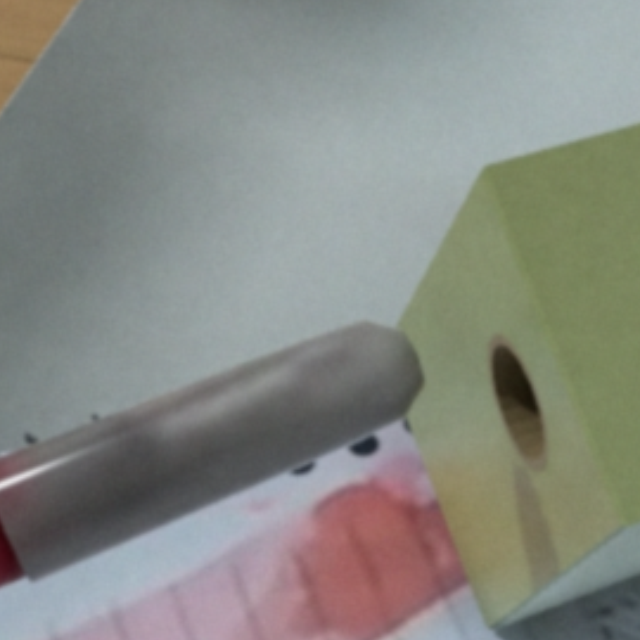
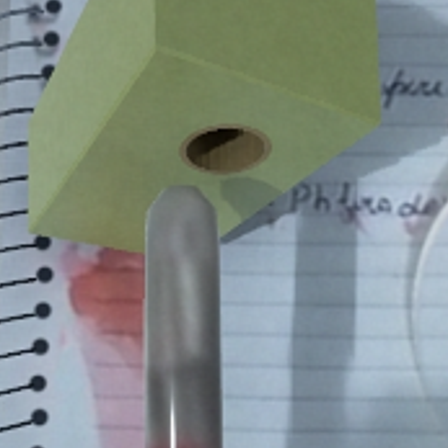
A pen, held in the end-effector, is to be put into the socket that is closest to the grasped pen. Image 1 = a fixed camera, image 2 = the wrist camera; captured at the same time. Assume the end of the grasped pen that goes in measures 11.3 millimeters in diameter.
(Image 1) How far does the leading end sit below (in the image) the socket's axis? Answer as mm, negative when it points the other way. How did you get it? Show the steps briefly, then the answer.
Leading end at (417, 354), socket at (517, 403)
Gap along the axis ≈ 7.6 mm
Pushed straight in, it lands at (489, 332)
Its miss has a component of 76.3 px up in the image
Scale that way ≈ 10.09 px/mm
Offset = 76.3 / 10.09 = 7.6 mm
Answer: -7.6
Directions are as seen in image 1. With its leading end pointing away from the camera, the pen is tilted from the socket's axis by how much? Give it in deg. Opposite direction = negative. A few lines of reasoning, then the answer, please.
If it were straight, the pen would be seen about 75° from end-on
It's seen about 82° from end-on
Its rear end leans 82 - 75 = 7° away from the camera, so its leading end points towards the camera
Answer: -7
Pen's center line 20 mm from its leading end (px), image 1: (222, 435)
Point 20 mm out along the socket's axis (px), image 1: (324, 467)
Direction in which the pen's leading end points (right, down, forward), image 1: [0.88, -0.38, 0.30]
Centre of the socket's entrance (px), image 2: (225, 151)
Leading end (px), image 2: (181, 187)
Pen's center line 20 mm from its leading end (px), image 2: (183, 323)
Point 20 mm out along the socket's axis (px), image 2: (228, 276)
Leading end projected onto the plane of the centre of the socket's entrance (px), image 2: (181, 138)
